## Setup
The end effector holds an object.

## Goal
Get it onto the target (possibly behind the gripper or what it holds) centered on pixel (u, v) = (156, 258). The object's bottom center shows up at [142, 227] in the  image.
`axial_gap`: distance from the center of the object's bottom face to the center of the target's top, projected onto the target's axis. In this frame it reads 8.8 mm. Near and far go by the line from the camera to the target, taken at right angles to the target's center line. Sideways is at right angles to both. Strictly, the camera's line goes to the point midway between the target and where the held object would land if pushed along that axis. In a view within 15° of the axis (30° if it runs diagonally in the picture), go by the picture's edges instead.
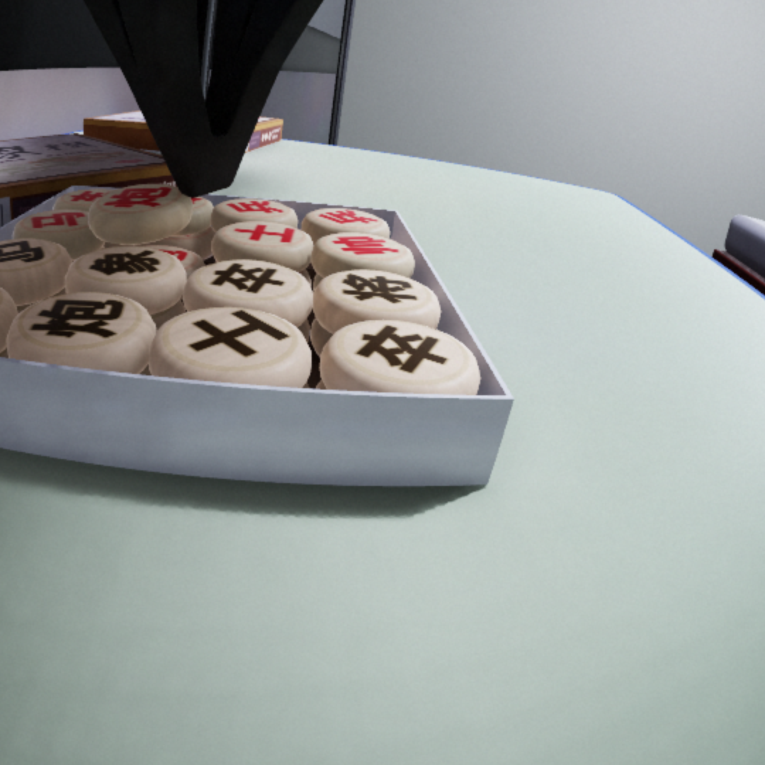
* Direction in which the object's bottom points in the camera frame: [-0.05, 0.89, 0.45]
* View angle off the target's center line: 70°
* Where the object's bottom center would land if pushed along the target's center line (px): [142, 260]
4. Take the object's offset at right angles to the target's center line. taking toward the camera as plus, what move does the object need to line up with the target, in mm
-1.9 mm
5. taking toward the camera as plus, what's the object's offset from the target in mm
+1.9 mm
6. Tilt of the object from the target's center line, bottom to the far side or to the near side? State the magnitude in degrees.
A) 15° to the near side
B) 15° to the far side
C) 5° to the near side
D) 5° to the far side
D
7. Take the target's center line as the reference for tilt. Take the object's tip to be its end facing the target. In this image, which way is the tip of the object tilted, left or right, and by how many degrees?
Right, 7 degrees
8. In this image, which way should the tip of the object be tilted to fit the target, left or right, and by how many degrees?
Left, 7 degrees
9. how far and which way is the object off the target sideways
3.7 mm left
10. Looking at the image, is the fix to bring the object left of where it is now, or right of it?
The fix is to bring it right.
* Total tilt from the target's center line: 8°
